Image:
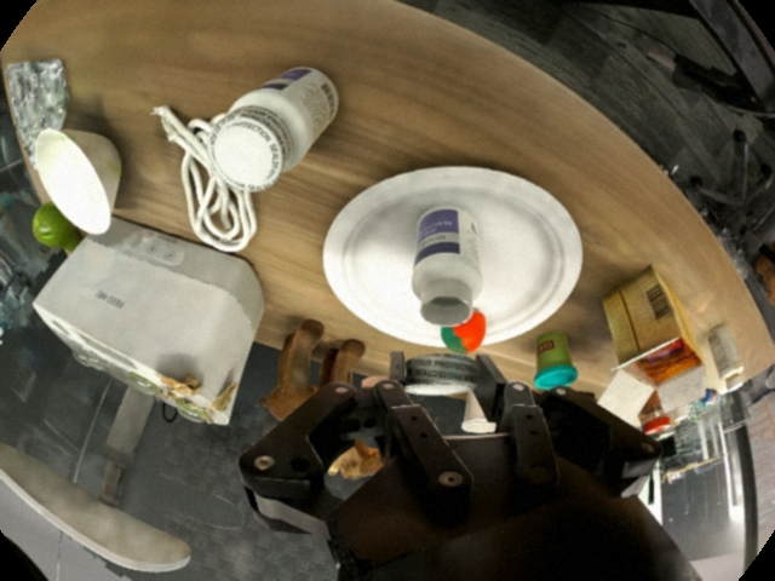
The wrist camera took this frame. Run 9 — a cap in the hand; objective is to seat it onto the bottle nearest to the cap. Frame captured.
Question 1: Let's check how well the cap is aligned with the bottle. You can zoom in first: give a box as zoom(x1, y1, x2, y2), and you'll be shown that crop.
zoom(370, 260, 540, 430)
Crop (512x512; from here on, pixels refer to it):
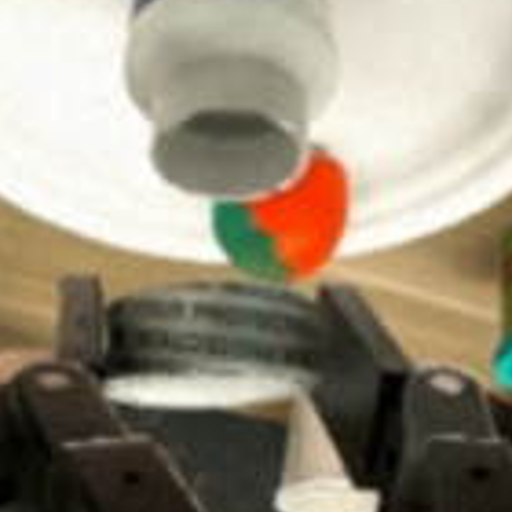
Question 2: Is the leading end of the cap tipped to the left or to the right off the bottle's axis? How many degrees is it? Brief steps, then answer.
Leading end at (208, 308)
10 mm back along its center line: (209, 362)
If it were straight, that would be at (205, 359)
The difference has a component of 4.3 px to the right
At about 5.69 px/mm, that's 4.3 / 5.69 = 0.8 mm
Its back end leans asin(0.8 / 10) = 5° that way, so its leading end points to the left
Answer: Left, 5°
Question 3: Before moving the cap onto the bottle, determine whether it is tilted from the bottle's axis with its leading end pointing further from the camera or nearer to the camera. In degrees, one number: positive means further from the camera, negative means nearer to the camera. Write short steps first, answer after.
If it were straight, the cap would be seen about 63° from end-on
It's seen about 76° from end-on
Its back end leans 76 - 63 = 13° further from the camera, so its leading end points nearer to the camera
Answer: -13
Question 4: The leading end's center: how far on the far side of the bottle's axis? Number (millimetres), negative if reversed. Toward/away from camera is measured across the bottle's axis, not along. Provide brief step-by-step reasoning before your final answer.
Leading end at (208, 308), bottle at (229, 158)
Gap along the axis ≈ 33.8 mm
Pushed straight on, it lands at (215, 156)
Its miss has a component of 1.3 px nearer to the camera
Scale that way ≈ 2.94 px/mm
Offset = 1.3 / 2.94 = 0.4 mm
Answer: -0.4
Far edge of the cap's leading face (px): (206, 332)
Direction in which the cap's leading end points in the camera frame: [0.03, -0.89, 0.46]
